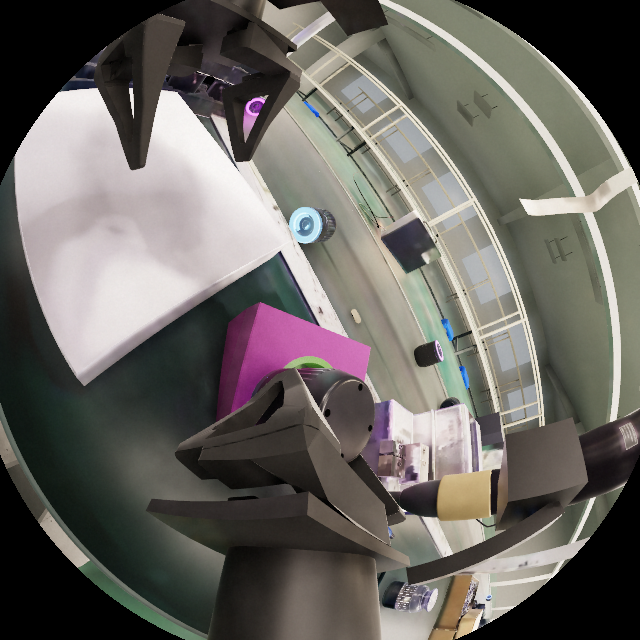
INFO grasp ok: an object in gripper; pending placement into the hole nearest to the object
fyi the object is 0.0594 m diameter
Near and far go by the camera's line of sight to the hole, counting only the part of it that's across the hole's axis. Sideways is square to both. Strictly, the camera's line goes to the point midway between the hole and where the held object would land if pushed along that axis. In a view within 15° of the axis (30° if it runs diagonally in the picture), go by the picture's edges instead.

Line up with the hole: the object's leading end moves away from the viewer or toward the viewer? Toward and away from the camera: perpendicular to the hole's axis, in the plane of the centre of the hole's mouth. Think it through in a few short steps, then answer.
Leading end at (282, 406), hole at (308, 398)
Gap along the axis ≈ 9.3 mm
Pushed straight in, it lands at (277, 403)
Its miss has a component of 27.6 px toward the viewer
Scale that way ≈ 1.07 px/mm
Offset = 27.6 / 1.07 = 25.8 mm
Answer: away
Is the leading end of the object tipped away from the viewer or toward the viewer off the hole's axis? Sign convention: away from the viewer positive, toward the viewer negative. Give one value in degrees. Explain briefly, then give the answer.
Leading end at (282, 406)
50 mm back along its center line: (332, 418)
If it were straight, that would be at (322, 423)
The difference has a component of 7.8 px away from the viewer
At about 1.32 px/mm, that's 7.8 / 1.32 = 5.9 mm
Its tail end leans asin(5.9 / 50) = 7° that way, so its leading end points toward the viewer
Answer: -7
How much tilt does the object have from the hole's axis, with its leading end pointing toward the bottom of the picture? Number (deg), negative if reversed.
5
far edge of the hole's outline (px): (334, 407)
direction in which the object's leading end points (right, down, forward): [-0.70, 0.13, 0.71]
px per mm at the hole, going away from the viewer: 1.0
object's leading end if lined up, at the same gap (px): (315, 400)
